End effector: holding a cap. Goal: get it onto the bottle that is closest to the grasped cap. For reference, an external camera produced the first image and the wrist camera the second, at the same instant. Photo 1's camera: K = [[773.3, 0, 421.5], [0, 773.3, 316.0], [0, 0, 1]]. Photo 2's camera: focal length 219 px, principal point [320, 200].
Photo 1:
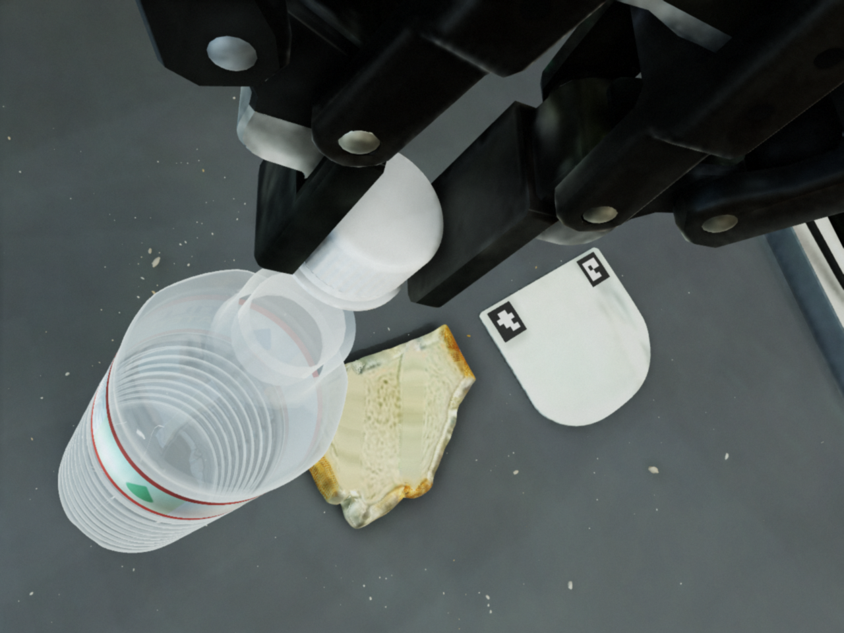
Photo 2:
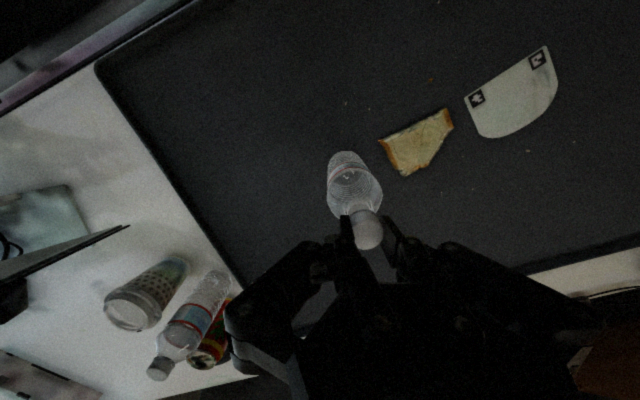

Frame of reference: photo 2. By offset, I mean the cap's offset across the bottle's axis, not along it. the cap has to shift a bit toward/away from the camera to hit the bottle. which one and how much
away, 4.7 mm
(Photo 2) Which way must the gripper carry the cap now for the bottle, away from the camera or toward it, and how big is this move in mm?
Away from the camera, 4.7 mm.
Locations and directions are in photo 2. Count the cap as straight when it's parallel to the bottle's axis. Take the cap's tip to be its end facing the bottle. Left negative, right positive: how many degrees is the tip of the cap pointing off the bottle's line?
-2°
